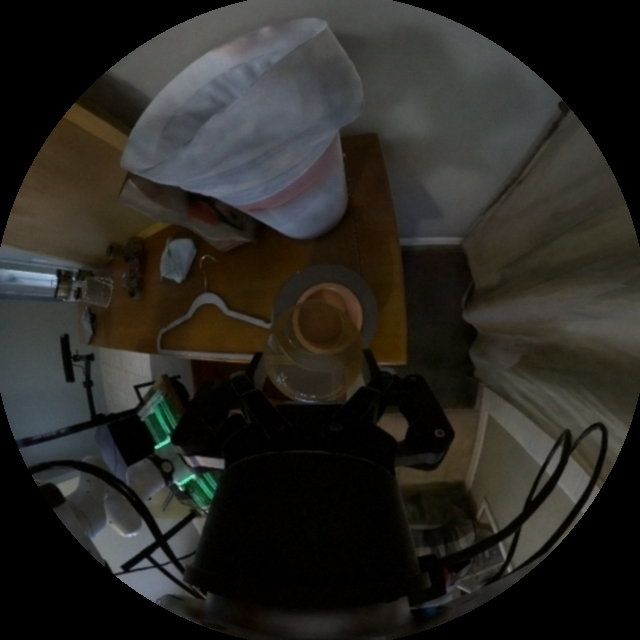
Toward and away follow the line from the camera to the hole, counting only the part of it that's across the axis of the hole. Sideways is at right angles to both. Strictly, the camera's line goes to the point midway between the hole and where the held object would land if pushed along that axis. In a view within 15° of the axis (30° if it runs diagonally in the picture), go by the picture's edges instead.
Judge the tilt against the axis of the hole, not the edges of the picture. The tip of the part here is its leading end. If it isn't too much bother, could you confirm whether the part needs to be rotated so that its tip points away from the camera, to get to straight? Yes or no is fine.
No
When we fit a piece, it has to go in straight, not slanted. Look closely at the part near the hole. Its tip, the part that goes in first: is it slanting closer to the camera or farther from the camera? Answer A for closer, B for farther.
B
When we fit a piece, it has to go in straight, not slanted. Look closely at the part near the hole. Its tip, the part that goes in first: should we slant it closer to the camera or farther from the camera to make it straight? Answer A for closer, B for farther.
A
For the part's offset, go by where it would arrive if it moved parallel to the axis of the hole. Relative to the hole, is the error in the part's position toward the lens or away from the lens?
Toward the lens
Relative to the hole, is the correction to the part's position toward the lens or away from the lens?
Away from the lens
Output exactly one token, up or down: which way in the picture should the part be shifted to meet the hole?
up
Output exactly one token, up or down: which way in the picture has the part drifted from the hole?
down
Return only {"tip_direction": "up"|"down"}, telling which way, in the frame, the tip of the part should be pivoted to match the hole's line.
{"tip_direction": "down"}
